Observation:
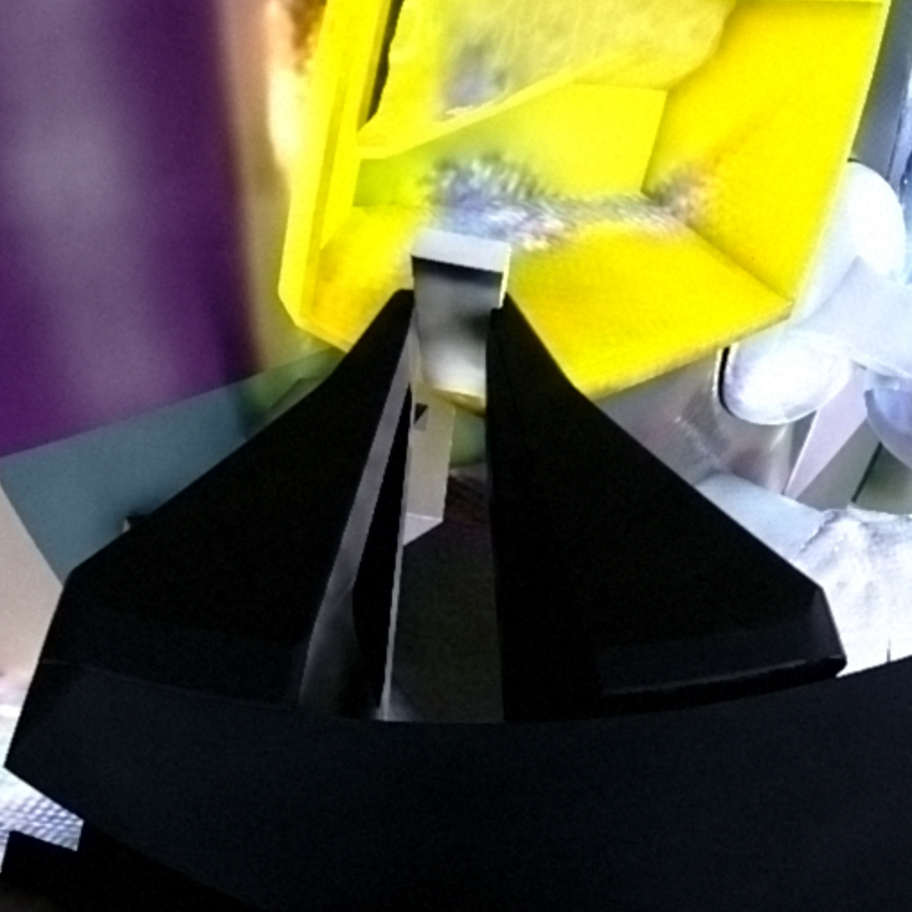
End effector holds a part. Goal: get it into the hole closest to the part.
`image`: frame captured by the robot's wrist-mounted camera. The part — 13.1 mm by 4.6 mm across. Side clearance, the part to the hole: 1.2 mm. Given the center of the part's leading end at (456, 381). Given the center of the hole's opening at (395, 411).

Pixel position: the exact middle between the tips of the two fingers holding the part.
(451, 317)

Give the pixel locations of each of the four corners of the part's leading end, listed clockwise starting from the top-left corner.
(427, 365), (490, 377), (486, 397), (422, 385)

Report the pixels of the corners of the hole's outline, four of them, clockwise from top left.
(365, 391), (429, 405), (425, 432), (360, 417)

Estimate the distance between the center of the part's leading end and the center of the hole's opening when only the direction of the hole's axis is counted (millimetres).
28.0

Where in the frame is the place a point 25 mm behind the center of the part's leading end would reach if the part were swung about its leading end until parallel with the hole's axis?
(496, 330)

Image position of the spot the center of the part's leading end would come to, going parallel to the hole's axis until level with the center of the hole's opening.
(424, 422)

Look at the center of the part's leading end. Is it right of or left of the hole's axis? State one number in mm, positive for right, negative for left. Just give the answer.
6.9

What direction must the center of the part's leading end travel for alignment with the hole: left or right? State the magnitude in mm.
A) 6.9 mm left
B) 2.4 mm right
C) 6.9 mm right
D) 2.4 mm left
A

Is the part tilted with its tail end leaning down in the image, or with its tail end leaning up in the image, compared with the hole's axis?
Down

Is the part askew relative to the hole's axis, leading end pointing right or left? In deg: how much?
15° right

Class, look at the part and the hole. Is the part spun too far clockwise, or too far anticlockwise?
clockwise

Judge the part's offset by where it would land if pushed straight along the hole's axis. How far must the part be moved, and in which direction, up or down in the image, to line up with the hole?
1.7 mm up

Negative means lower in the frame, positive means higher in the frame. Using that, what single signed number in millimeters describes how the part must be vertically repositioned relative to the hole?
+1.7 mm

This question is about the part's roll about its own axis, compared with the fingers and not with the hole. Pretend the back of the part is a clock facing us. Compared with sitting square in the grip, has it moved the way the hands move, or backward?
It has moved the way the hands move, 10°.

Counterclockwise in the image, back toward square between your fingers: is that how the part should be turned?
Yes
